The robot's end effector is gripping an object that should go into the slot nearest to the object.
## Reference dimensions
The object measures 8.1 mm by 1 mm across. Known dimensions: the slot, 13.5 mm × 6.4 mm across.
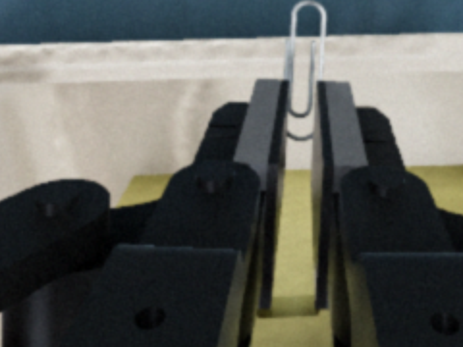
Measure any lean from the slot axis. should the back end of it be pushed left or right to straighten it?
left
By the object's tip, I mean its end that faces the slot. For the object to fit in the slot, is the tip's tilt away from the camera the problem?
Yes
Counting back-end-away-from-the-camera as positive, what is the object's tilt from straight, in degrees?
-7.1 degrees
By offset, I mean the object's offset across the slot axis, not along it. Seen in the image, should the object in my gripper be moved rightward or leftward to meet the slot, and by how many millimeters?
Leftward, 2.6 mm
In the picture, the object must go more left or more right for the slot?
More left
